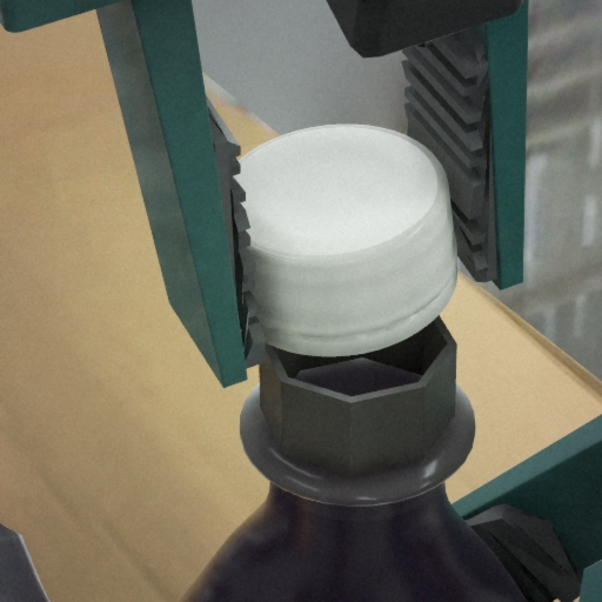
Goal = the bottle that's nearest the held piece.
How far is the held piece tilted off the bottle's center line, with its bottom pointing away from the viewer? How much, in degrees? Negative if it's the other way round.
2.5
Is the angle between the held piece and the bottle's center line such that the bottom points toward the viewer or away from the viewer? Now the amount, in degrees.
Away, 2.5°
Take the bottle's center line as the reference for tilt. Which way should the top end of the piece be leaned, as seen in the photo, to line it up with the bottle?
Right
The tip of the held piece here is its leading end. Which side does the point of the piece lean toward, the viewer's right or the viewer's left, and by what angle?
The viewer's right, 6.1°
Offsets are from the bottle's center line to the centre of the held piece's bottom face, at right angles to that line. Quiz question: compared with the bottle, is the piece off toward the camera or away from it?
Away from it
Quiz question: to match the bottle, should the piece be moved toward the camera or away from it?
Toward it
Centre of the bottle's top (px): (356, 339)
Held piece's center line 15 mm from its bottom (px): (332, 207)
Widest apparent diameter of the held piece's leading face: 232 px
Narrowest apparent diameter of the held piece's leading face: 144 px
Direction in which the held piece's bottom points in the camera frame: [0.11, 0.77, 0.63]
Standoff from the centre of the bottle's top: 8 mm
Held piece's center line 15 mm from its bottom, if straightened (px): (343, 205)
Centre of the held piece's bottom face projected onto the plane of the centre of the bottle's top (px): (341, 321)
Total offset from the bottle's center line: 5 mm
